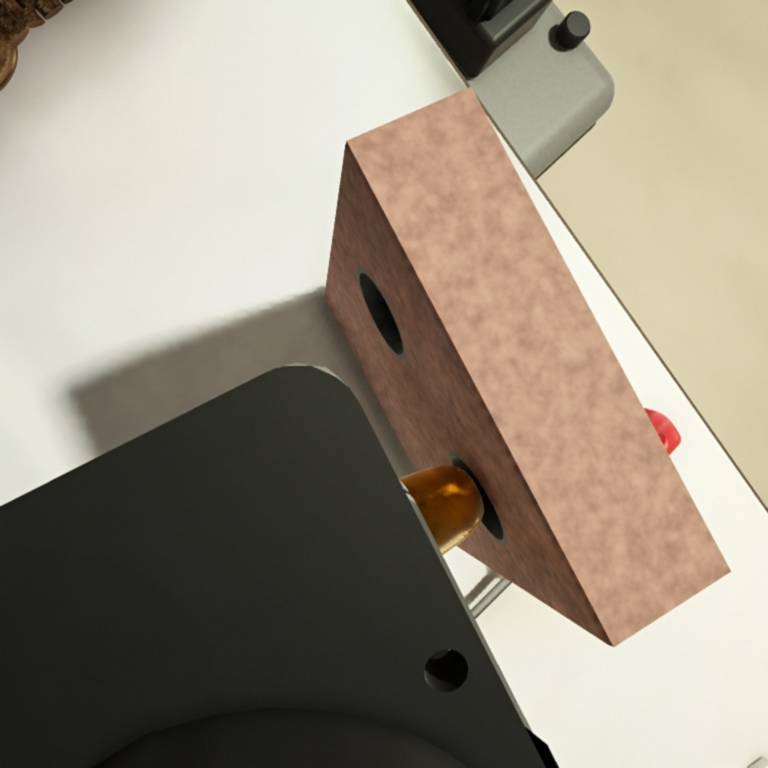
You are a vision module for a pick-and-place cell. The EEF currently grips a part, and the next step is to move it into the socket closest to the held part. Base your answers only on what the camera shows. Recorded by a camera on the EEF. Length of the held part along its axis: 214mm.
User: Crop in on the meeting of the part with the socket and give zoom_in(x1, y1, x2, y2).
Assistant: zoom_in(360, 380, 570, 590)
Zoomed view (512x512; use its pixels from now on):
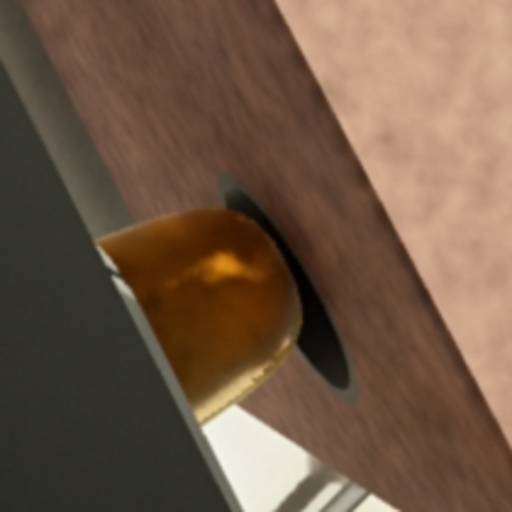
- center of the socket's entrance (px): (284, 287)
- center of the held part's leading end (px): (279, 262)
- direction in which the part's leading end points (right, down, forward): [0.88, -0.44, 0.14]
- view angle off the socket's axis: 78 deg
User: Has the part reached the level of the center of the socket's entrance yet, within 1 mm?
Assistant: yes
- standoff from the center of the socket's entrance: 0.08 cm
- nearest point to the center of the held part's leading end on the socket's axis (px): (279, 290)
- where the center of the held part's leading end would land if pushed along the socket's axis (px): (285, 259)
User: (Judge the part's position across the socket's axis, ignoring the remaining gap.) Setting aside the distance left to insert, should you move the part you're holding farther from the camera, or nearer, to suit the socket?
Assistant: Farther
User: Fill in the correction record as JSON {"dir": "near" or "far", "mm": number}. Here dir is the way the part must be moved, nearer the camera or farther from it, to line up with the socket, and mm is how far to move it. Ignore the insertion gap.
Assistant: {"dir": "far", "mm": 7.7}
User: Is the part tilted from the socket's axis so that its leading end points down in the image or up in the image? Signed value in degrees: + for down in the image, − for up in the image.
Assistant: 1
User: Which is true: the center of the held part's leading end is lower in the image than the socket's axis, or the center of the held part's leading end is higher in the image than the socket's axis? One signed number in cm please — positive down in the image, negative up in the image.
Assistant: -0.26
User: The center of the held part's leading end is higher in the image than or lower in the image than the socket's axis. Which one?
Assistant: higher
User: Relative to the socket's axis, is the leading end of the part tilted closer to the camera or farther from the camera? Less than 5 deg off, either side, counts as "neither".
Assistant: neither
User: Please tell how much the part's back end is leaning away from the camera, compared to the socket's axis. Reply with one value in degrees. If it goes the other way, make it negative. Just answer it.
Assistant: 1
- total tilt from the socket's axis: 1 deg
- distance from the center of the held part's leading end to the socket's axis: 0.81 cm
